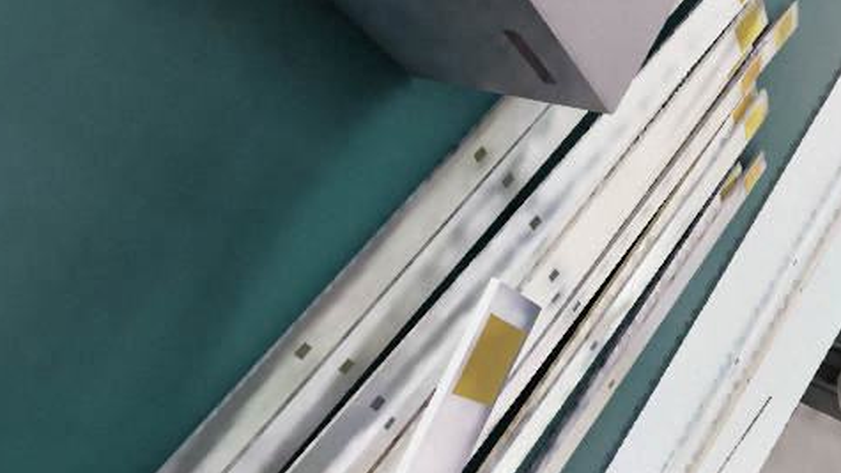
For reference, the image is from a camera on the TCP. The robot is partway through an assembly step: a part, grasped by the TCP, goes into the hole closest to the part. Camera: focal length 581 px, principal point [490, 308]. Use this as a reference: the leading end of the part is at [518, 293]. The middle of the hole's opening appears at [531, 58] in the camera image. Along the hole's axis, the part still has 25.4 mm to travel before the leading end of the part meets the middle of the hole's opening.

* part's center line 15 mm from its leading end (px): [459, 413]
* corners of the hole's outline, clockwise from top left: [501, 29], [516, 30], [559, 85], [544, 83]
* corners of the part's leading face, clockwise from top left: [492, 277], [500, 280], [542, 307], [534, 304]
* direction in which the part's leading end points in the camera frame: [0.44, -0.90, 0.04]
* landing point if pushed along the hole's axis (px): [628, 95]

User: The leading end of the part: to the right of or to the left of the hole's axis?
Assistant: right

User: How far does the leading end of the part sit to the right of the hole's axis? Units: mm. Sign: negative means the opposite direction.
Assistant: +11.8

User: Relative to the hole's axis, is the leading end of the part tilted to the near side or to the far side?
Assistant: far side

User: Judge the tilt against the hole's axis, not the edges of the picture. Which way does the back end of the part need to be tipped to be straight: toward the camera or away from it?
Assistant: The back end needs to be tipped away from the camera.

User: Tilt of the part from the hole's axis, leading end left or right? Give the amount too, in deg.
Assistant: left, 3 degrees

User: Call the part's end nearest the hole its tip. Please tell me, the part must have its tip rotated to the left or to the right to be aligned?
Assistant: To the right.

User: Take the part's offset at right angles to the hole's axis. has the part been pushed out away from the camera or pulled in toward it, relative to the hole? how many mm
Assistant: pulled in toward the camera, 4.8 mm

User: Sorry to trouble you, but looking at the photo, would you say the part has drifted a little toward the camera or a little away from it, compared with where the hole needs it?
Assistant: toward
